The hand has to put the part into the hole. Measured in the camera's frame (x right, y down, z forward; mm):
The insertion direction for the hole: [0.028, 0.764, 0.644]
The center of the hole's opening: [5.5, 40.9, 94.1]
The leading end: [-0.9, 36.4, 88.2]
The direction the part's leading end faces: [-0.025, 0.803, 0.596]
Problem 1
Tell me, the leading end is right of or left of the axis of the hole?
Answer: left
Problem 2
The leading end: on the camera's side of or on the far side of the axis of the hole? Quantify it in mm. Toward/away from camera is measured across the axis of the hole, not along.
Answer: camera's side, 2 mm
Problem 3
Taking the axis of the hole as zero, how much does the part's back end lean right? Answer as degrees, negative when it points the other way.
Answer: 3.0
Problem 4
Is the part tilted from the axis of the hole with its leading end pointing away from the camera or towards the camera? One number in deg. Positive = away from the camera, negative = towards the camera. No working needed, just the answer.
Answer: -3.5
